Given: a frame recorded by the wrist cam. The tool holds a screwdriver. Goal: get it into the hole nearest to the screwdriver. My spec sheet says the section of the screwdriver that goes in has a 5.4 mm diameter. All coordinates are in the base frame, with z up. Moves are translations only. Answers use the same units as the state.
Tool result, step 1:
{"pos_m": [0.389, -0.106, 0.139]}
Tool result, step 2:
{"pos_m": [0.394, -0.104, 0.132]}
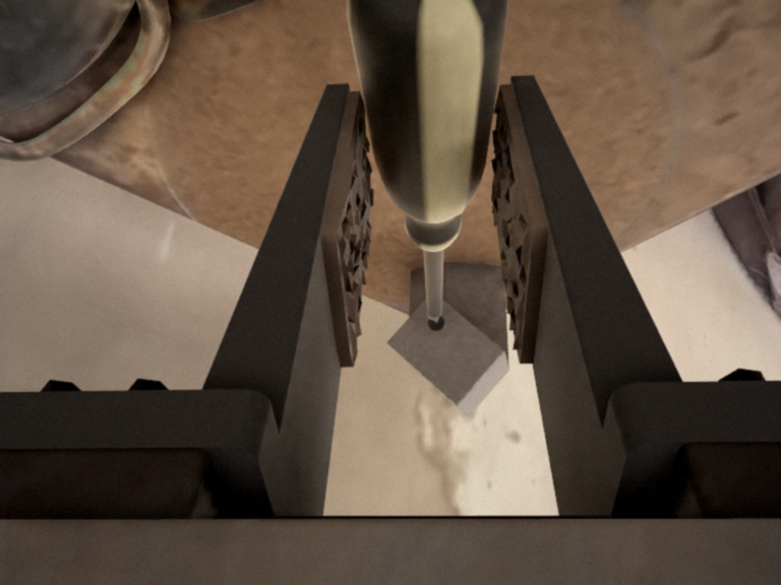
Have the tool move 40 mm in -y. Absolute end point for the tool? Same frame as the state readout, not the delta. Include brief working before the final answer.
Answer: Now at [0.394, -0.104, 0.132]
Move by [0.000, -0.040, 0.000]
x: 0.394 + 0.000 = 0.394
y: -0.104 - 0.040 = -0.144
z: 0.132 + 0.000 = 0.132
Final answer: [0.394, -0.144, 0.132]
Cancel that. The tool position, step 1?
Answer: [0.389, -0.106, 0.139]
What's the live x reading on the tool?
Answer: 0.394
